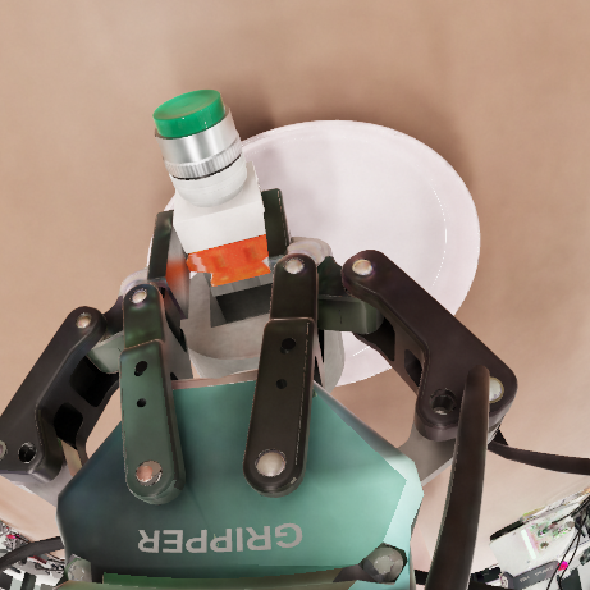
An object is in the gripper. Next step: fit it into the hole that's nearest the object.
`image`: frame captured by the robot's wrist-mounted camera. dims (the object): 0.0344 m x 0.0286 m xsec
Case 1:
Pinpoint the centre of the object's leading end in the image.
[246, 280]
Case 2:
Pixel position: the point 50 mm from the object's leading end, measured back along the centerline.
[213, 184]
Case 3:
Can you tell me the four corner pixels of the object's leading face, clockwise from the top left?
[212, 280], [279, 264], [282, 280], [213, 297]
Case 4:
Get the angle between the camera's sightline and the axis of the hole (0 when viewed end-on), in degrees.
50°
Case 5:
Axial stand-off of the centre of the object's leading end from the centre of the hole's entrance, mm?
3.5 mm
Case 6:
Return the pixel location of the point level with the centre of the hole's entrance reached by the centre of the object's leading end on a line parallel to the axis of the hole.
[248, 286]
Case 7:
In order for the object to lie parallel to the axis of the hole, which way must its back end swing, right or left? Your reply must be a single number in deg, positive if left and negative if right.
0
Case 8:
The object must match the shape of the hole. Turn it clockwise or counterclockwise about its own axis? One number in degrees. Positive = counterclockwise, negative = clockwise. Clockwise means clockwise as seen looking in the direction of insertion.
+1
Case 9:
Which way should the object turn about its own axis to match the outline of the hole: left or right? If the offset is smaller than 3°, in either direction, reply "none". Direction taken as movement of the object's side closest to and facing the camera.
none
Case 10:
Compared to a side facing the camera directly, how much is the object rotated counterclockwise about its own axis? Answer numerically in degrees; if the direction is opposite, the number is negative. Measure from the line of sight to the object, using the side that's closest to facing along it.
-8
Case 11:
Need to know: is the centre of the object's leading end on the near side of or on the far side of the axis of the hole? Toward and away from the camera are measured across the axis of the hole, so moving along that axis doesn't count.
Far side
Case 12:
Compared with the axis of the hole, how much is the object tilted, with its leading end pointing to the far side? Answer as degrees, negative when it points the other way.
+6
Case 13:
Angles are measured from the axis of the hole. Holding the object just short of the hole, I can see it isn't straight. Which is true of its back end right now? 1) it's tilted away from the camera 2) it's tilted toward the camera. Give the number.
2
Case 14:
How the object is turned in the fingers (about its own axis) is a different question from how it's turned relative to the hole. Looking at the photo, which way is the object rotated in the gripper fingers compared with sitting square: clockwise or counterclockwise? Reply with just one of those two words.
counterclockwise
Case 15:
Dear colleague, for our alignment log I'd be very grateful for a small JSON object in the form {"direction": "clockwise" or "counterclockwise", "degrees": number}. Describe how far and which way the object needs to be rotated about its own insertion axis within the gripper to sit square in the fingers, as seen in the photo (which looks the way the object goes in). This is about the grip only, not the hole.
{"direction": "clockwise", "degrees": 3}
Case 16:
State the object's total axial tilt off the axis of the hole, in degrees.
6°
